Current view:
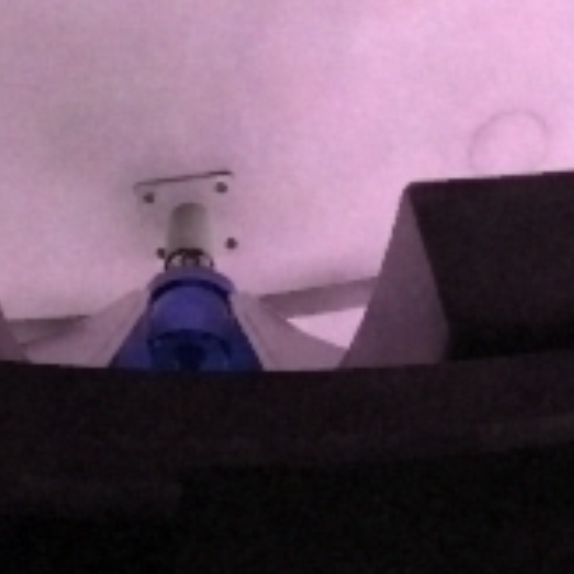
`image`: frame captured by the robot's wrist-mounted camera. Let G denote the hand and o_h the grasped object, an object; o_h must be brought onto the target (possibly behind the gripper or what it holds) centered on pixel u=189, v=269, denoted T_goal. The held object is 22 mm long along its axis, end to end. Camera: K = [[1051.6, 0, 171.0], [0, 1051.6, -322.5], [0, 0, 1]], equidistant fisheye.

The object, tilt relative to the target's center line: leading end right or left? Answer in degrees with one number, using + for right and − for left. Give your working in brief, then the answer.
Leading end at (190, 297)
10 mm back along its center line: (189, 340)
If it were straight, that would be at (189, 337)
The difference has a component of 0.5 px left
At about 6.96 px/mm, that's 0.5 / 6.96 = 0.1 mm
Its rear end leans asin(0.1 / 10) = 1° that way, so its leading end points right
=> 1

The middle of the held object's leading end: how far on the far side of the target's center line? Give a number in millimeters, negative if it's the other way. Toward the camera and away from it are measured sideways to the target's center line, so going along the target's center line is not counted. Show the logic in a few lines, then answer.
Leading end at (190, 297), target at (189, 269)
Gap along the axis ≈ 11.1 mm
Pushed straight on, it lands at (191, 258)
Its miss has a component of 11.0 px towards the camera
Scale that way ≈ 4.81 px/mm
Offset = 11.0 / 4.81 = 2.3 mm
=> -2.3

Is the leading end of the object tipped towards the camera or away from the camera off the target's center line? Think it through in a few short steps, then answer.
If it were straight, the object would be seen about 37° from end-on
It's seen about 41° from end-on
Its rear end leans 41 - 37 = 4° away from the camera, so its leading end points towards the camera
=> Towards
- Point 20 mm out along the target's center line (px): (188, 344)
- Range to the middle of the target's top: 17.9 cm
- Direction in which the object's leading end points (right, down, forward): [0.04, -0.13, 0.99]
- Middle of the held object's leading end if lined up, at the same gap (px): (188, 309)
